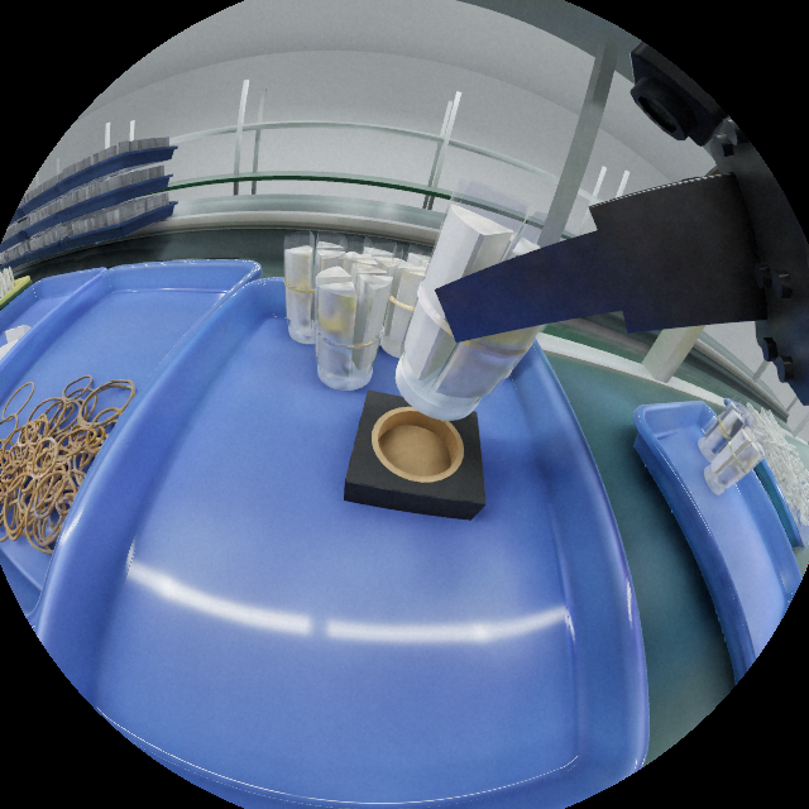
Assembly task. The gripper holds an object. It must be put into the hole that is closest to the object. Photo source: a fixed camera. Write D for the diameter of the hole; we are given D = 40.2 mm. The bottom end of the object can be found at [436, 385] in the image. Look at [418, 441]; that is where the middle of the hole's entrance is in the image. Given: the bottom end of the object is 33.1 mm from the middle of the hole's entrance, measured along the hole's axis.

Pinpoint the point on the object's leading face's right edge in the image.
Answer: [475, 403]

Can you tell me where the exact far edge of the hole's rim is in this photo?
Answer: [428, 414]

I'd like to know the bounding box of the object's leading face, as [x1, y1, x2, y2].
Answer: [394, 354, 475, 422]

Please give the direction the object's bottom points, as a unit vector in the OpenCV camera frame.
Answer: [-0.27, 0.58, 0.77]

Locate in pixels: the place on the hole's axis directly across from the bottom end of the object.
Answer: [437, 391]

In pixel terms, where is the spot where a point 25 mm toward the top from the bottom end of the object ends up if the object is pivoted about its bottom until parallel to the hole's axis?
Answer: [454, 335]

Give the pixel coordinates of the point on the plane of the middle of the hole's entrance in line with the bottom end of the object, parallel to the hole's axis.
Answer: [419, 435]

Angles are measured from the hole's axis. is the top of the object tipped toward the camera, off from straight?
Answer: yes

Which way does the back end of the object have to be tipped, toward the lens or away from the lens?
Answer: Away from the lens

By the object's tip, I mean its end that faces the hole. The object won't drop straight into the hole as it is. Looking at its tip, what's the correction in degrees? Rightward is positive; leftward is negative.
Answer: +7°

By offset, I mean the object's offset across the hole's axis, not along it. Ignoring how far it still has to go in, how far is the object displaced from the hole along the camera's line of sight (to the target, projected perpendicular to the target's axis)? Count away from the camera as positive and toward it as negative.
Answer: +4 mm

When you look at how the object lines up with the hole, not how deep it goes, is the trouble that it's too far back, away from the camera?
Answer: Yes
